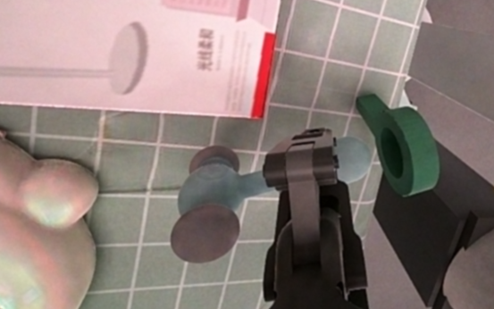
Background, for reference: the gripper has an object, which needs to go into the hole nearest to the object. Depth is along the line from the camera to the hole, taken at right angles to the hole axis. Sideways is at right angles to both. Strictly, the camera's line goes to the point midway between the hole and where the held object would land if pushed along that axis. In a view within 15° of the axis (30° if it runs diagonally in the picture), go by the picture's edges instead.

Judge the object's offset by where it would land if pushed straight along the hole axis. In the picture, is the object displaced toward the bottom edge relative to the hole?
No
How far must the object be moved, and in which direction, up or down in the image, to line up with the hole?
3.2 mm down
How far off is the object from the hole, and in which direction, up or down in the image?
3.2 mm up
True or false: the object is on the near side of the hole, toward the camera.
False
